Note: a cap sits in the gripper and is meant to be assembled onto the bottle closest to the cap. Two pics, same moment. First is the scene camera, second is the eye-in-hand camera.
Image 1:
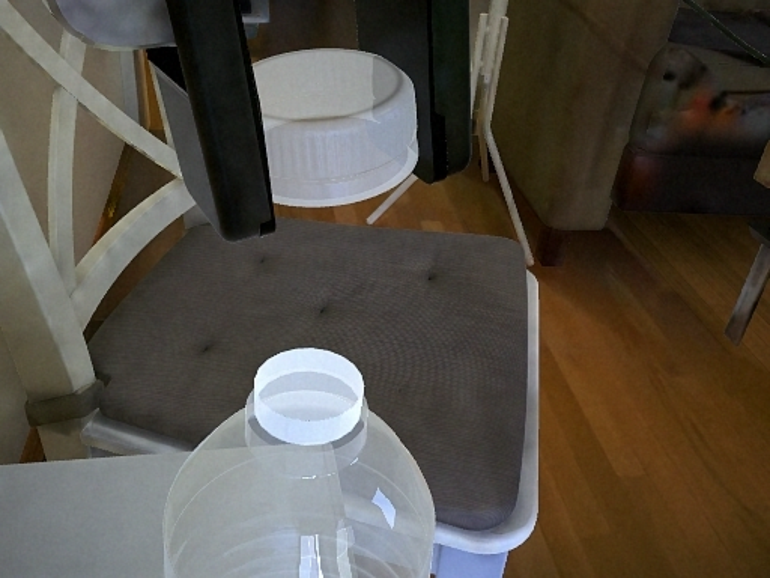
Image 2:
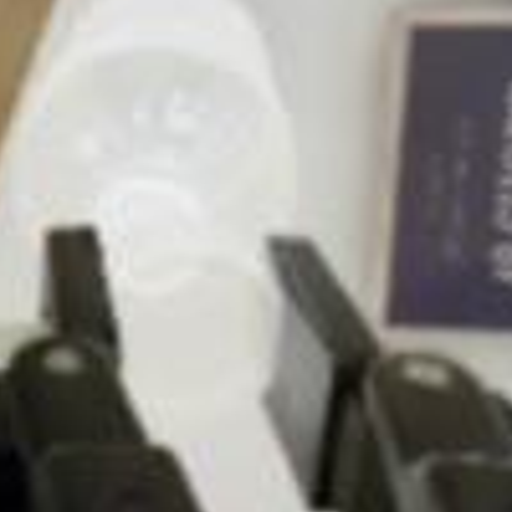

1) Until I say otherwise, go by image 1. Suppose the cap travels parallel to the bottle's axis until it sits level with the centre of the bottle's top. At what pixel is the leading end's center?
(307, 418)

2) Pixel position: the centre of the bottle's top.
(309, 381)

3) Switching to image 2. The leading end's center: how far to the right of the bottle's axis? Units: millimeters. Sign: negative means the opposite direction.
4.8

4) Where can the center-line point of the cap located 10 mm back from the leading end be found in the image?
(186, 338)

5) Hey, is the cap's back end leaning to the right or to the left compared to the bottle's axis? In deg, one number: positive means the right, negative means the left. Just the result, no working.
10

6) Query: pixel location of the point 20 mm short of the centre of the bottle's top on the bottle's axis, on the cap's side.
(144, 281)

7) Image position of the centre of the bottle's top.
(147, 242)

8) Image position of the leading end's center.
(174, 309)

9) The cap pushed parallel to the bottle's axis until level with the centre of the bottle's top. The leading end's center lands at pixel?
(176, 197)

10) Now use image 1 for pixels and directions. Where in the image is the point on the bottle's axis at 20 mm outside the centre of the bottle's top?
(314, 300)

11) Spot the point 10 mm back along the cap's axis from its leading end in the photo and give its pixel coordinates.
(318, 92)

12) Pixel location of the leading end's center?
(324, 156)

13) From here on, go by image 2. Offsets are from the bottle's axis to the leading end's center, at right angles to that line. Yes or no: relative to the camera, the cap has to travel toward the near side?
No

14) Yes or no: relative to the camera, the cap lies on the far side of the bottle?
No

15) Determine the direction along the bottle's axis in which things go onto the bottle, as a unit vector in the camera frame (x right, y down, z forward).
[0.17, -0.30, 0.94]

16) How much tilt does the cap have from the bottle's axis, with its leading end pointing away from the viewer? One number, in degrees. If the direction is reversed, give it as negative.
1

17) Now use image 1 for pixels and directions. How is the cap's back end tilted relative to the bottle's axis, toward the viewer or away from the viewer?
Toward

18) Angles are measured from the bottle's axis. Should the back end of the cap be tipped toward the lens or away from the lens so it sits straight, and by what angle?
Away from the lens, 5°
